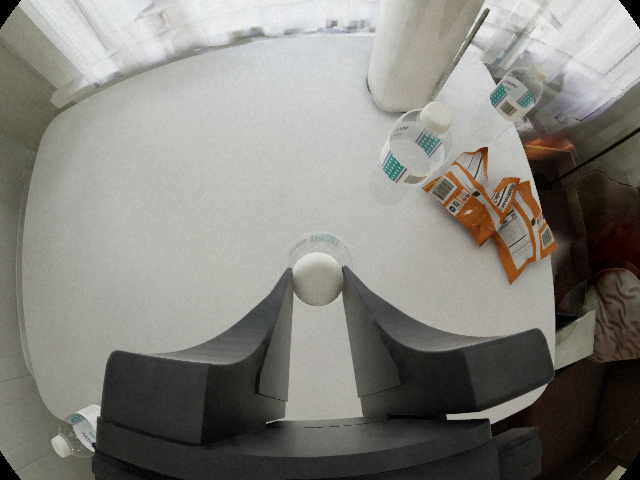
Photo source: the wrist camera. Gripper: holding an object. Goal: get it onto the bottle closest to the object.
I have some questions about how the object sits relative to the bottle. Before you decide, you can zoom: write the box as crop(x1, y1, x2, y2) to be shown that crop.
crop(270, 230, 380, 340)
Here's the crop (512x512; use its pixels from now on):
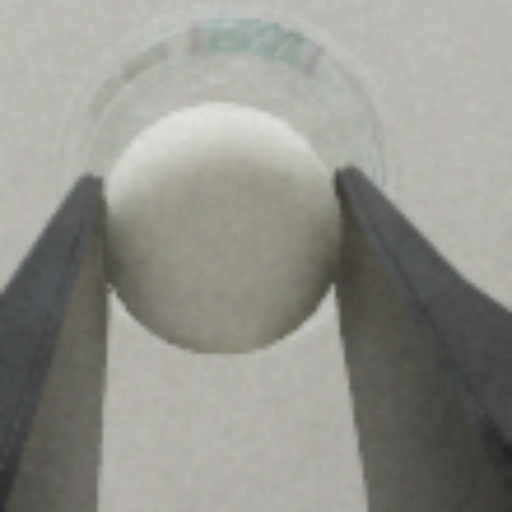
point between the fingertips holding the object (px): [210, 191]
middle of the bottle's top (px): [231, 158]
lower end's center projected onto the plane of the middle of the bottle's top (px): [219, 222]
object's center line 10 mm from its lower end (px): [222, 241]
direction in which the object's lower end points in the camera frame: [-0.05, -0.12, 0.99]

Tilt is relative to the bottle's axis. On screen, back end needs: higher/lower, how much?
Higher, 16.1°

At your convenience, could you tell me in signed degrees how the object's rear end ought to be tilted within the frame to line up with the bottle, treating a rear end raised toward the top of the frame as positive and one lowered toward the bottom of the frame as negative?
+16.1°
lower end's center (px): [219, 218]

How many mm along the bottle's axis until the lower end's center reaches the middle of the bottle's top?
Unclear when looking along the axis: about 15 to 34 mm. A look from the side would settle it.
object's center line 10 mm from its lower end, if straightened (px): [219, 217]

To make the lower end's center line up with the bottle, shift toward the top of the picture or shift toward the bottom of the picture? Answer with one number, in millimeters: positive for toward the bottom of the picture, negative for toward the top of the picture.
-9

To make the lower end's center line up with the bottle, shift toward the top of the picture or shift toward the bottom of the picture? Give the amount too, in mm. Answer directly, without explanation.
up, 9 mm
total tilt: 16.3°
